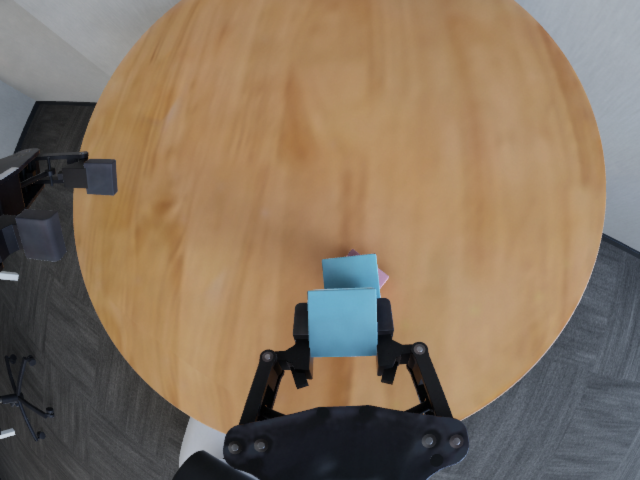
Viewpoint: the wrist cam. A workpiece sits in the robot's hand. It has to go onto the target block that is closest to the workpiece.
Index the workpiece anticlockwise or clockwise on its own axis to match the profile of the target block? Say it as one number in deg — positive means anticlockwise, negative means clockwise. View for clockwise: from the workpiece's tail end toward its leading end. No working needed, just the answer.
4

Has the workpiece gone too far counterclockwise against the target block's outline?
No

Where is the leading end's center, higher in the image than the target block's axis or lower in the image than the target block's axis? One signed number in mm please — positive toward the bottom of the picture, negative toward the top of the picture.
17.3

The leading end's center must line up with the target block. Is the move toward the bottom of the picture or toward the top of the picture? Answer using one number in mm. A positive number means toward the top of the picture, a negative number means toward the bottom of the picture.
17.3

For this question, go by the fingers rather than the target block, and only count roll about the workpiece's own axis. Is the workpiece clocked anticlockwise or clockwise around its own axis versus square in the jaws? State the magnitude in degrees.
clockwise, 1 deg

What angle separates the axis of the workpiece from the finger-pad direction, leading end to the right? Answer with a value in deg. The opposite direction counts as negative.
0

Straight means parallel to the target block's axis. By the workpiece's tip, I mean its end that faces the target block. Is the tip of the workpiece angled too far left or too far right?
Too far left

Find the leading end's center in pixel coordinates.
[344, 316]

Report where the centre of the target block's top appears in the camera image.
[351, 283]

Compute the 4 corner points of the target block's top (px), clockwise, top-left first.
[321, 259], [376, 252], [381, 308], [326, 313]

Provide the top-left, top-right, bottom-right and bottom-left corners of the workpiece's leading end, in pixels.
[315, 289], [371, 287], [373, 342], [316, 344]

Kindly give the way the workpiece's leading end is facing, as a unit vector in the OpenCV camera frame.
[0.10, 0.14, 0.99]

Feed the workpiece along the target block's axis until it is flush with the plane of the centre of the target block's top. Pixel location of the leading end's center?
[344, 315]
